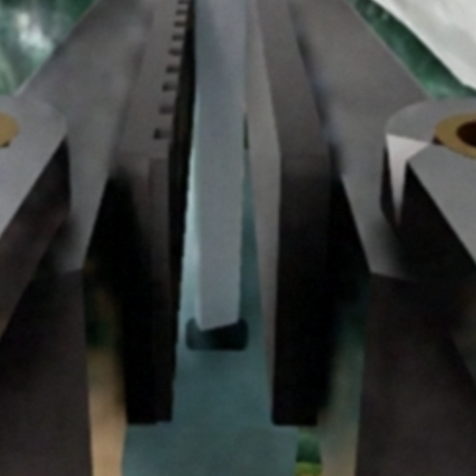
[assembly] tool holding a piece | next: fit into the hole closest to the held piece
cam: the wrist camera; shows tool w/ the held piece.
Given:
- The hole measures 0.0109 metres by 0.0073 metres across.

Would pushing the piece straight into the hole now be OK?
No. Twist the piece 17° clockwise, as seen from its back end. Then guide it straight in.

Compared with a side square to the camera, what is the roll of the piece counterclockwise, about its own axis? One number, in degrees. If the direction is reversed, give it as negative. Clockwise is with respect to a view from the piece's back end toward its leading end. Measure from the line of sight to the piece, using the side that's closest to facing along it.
18

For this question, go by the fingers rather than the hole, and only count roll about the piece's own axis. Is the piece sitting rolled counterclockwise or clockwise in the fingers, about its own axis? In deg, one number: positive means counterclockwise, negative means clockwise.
17
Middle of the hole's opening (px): (216,333)
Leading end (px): (216,320)
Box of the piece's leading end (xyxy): [195, 309, 238, 332]
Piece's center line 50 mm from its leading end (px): (219,74)
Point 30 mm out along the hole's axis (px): (219,199)
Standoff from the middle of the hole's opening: 3 mm
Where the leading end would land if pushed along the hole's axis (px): (216,334)
